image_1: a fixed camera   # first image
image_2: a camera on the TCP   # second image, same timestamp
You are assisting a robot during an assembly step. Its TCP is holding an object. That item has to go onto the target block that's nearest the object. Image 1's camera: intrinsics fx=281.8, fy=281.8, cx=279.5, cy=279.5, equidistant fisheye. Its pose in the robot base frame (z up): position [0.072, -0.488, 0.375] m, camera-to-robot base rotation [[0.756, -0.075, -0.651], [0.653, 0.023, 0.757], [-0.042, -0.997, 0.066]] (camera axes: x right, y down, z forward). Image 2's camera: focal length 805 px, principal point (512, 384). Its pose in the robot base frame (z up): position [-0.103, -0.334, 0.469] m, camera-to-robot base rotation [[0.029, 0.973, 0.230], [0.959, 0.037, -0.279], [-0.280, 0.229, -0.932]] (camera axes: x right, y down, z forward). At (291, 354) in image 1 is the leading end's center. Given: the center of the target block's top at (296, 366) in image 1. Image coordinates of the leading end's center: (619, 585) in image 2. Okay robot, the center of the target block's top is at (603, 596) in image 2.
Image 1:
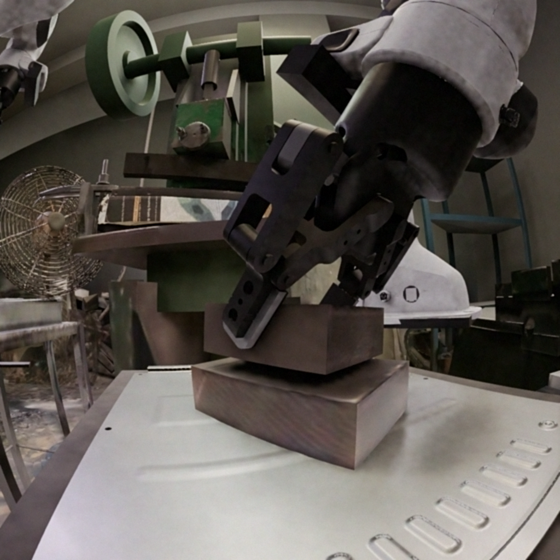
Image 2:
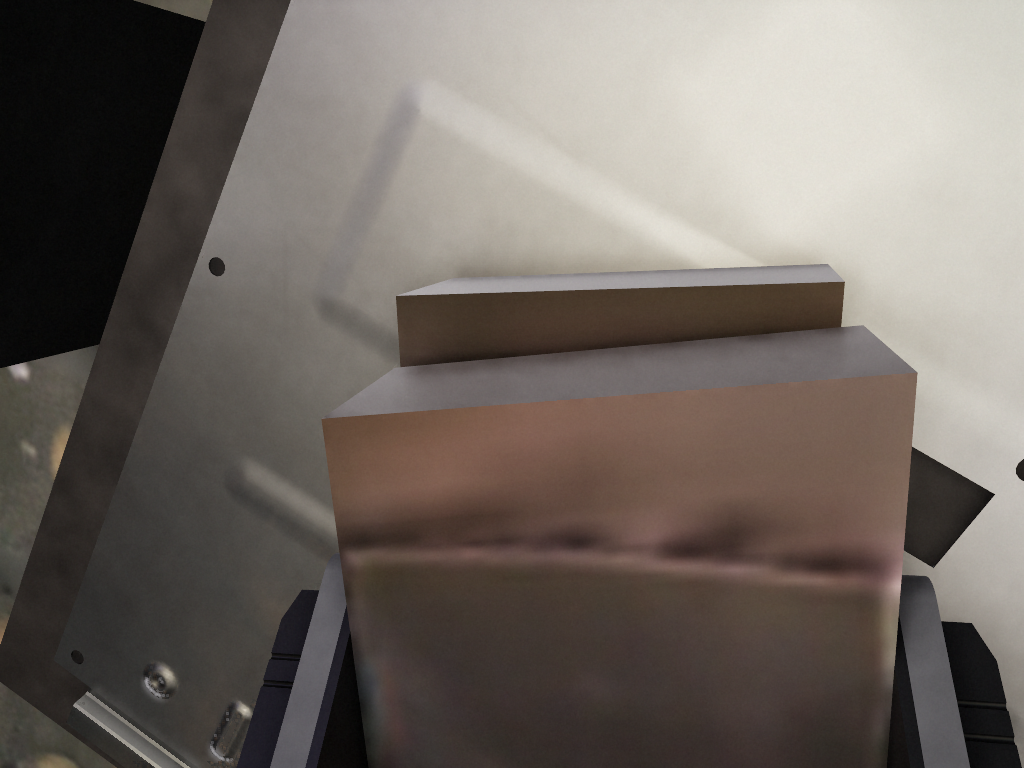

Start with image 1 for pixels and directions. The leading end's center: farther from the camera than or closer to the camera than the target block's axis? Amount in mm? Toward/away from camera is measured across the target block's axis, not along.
7 mm farther
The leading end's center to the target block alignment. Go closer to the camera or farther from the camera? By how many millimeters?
7 mm closer
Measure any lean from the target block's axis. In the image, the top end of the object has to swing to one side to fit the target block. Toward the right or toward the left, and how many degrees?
Toward the left, 4°
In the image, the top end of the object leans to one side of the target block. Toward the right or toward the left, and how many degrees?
Toward the right, 4°
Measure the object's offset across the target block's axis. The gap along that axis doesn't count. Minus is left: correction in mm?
2 mm
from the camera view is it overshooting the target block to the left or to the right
to the left
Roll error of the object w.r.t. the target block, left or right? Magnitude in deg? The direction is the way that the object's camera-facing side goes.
1° right
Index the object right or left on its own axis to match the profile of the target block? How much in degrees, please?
1° left
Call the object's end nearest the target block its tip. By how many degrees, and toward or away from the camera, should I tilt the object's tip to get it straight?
3 degrees, away from the camera.
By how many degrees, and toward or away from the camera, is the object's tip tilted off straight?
3 degrees, toward the camera.
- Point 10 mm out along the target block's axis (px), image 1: (295, 350)
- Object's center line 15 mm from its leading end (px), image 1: (292, 330)
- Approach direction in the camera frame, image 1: [0.04, 1.00, -0.07]
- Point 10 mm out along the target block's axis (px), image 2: (593, 624)
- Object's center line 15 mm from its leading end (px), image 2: (612, 631)
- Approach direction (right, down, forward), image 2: [0.28, -0.23, 0.93]
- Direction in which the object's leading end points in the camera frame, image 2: [0.20, -0.25, 0.95]
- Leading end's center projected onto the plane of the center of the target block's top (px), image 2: (624, 568)
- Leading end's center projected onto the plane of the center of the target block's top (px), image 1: (292, 364)
